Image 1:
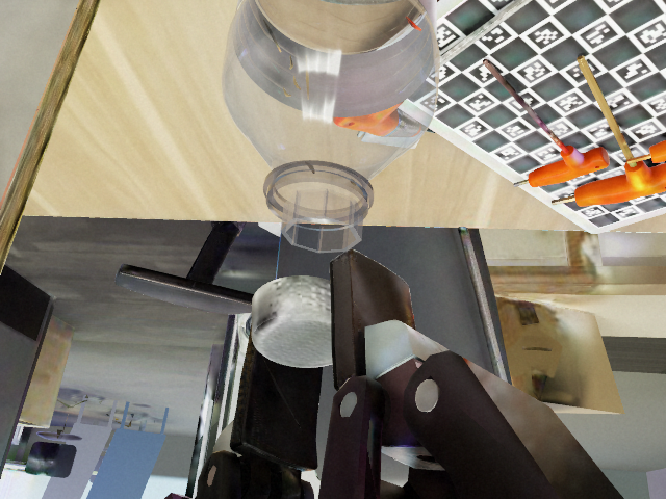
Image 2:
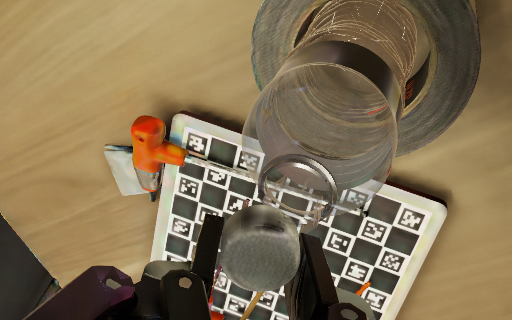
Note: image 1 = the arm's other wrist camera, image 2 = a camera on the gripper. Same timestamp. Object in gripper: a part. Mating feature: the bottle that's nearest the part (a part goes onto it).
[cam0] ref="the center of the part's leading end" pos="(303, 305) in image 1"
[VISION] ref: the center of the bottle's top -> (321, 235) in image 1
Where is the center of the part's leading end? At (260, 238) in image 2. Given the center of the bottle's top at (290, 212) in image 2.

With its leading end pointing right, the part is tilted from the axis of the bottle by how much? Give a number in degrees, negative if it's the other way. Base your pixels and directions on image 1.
-4.4
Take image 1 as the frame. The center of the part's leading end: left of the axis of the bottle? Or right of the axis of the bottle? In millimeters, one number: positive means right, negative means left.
-3
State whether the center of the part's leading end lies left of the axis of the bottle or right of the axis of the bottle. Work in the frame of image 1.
left
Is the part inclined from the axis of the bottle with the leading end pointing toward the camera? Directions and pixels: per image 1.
no
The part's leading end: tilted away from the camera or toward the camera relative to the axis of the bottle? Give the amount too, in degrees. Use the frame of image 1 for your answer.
away, 14.8 deg
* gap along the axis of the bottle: 18 mm
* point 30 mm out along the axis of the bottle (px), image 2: (268, 265)
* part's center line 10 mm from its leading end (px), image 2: (260, 257)
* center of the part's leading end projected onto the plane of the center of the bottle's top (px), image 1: (310, 243)
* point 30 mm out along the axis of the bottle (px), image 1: (309, 347)
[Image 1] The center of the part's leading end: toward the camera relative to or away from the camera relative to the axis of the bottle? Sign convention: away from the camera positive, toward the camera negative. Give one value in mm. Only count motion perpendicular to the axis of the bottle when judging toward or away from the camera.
6
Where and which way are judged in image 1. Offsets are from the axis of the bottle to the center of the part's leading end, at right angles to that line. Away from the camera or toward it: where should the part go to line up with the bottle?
Toward it
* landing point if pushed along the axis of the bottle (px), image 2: (273, 209)
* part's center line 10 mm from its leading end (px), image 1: (302, 339)
